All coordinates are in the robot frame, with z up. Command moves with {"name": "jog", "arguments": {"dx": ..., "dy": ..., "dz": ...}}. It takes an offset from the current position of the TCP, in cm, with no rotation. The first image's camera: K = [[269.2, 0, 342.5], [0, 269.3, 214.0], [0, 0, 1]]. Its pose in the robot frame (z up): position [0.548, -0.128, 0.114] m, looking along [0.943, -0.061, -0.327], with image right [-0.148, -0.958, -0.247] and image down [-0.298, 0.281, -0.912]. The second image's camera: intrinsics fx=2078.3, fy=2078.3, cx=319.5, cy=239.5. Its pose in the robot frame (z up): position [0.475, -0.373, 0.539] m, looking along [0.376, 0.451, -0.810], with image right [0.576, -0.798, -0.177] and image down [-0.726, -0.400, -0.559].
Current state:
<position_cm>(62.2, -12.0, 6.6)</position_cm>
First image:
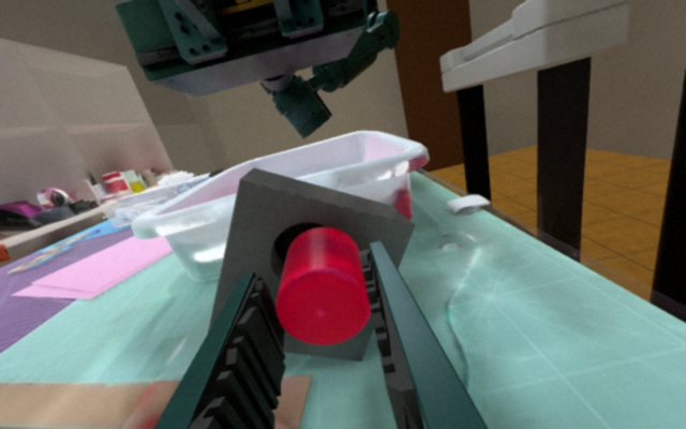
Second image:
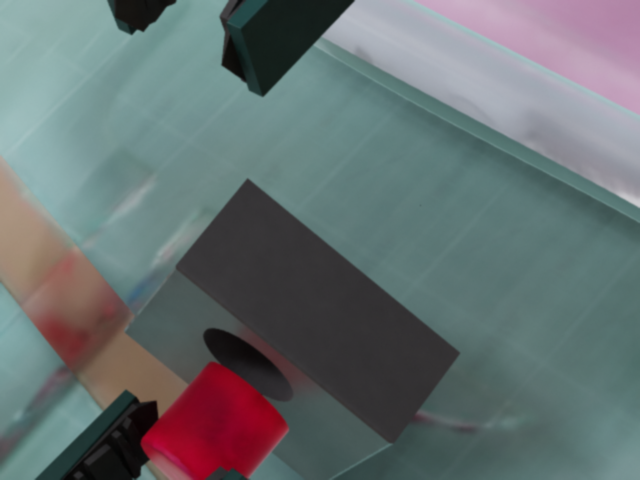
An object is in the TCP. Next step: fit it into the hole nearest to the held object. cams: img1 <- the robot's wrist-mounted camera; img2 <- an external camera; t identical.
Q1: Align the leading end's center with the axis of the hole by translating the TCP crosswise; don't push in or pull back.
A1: {"name": "jog", "arguments": {"dx": 0.0, "dy": 0.7, "dz": -0.1}}
